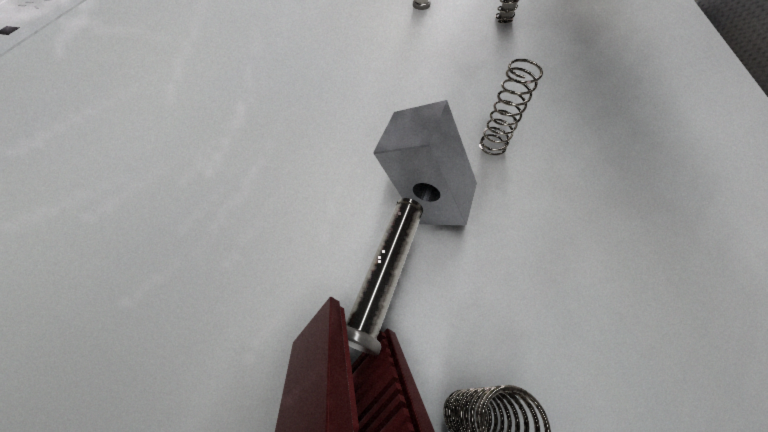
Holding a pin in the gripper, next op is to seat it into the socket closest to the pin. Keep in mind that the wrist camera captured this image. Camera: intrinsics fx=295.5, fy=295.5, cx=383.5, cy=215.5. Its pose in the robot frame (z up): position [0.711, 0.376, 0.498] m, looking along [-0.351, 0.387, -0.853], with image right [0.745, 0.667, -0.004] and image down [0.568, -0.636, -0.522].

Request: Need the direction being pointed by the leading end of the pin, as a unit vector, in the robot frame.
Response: [-0.36, 0.93, -0.02]
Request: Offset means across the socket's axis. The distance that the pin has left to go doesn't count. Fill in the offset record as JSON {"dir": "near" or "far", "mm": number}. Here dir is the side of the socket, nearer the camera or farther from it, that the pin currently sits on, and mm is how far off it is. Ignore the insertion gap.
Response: {"dir": "far", "mm": 3.1}
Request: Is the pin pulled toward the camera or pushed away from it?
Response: pushed
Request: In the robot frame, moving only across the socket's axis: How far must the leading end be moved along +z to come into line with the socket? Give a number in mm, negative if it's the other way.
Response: 2.6
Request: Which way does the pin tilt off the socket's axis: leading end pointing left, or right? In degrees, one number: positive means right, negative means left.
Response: 1
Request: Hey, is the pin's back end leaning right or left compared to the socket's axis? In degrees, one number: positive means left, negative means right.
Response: 1
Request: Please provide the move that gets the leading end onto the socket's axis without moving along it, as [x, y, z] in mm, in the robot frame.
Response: [4.4, 1.8, 2.6]
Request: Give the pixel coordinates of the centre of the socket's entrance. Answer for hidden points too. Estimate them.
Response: [426, 192]
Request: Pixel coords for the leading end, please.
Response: [410, 206]
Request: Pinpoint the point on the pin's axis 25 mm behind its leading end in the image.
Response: [390, 256]
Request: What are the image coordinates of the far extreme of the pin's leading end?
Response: [407, 213]
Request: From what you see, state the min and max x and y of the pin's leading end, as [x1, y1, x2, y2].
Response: [397, 197, 423, 214]
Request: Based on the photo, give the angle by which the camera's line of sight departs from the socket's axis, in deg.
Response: 54
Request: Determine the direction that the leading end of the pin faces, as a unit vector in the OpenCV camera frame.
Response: [0.35, -0.79, 0.50]
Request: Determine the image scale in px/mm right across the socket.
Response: 2.3
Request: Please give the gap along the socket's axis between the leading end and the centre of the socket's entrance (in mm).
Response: 7.5
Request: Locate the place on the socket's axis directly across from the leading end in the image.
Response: [421, 206]
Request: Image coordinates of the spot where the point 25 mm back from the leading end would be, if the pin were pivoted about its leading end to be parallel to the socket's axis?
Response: [391, 256]
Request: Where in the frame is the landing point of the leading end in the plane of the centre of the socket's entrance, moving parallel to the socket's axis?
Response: [415, 193]
